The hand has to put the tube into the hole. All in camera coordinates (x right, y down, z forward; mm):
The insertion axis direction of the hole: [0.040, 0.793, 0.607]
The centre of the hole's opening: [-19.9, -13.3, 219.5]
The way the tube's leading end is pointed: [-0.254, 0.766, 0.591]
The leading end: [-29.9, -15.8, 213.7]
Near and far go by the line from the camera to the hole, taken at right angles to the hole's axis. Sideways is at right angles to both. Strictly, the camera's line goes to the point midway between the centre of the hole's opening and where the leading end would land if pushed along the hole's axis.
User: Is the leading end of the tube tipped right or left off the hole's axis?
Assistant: Left

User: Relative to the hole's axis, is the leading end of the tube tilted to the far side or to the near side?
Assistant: Far side

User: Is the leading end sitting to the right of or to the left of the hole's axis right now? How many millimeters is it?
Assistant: Left, 10.2 mm

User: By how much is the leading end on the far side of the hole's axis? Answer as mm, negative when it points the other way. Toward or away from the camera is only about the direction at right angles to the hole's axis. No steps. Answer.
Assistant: -1.5
